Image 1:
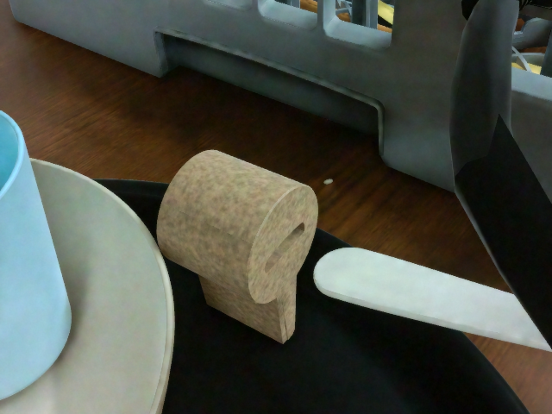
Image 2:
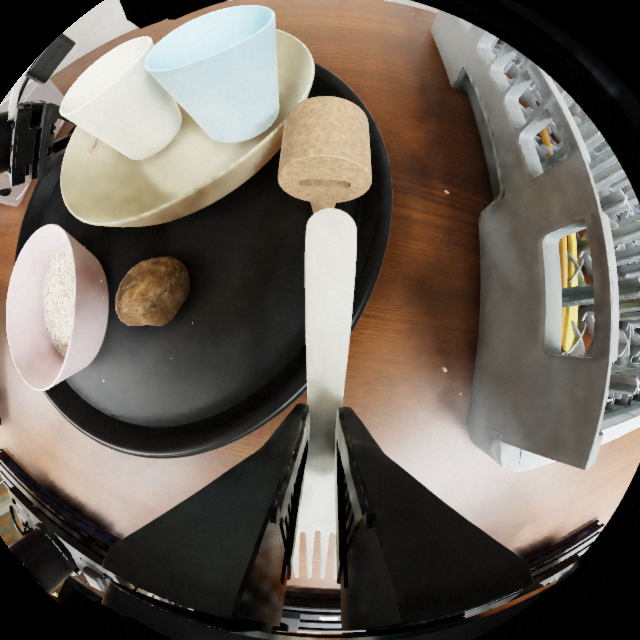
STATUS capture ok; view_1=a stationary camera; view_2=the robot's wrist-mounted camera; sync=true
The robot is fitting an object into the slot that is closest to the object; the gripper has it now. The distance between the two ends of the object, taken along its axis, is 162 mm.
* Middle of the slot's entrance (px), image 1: (285, 245)
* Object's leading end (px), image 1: (318, 262)
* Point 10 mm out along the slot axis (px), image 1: (311, 257)
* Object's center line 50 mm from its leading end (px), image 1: (463, 308)
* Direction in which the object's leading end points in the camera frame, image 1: [-0.80, -0.21, 0.56]
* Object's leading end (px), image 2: (332, 209)
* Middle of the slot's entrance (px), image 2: (324, 183)
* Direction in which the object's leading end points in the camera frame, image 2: [0.05, -0.98, 0.21]
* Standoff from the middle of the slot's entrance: 10.5 mm
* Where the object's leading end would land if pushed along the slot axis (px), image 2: (332, 189)
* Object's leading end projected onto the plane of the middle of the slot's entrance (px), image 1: (292, 250)
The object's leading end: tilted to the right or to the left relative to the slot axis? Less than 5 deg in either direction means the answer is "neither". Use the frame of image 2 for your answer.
neither
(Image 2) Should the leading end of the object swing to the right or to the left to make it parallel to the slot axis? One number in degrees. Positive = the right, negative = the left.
-1
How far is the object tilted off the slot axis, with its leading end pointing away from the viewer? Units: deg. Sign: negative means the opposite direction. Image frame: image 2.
10
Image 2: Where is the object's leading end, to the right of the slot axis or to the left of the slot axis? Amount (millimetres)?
Right, 3.8 mm
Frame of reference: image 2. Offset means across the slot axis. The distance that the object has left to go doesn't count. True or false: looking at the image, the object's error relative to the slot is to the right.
True
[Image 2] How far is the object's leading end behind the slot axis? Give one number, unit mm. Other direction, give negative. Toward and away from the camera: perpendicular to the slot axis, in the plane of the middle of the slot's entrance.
6.0
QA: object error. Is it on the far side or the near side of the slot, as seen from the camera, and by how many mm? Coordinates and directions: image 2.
Far side, 6.0 mm
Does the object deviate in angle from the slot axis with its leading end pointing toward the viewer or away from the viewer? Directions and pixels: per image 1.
Away
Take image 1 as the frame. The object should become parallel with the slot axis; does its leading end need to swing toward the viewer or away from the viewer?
Toward
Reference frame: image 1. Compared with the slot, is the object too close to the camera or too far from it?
Too far
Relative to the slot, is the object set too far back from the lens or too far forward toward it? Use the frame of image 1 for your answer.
Too far back from the lens, 7.1 mm.
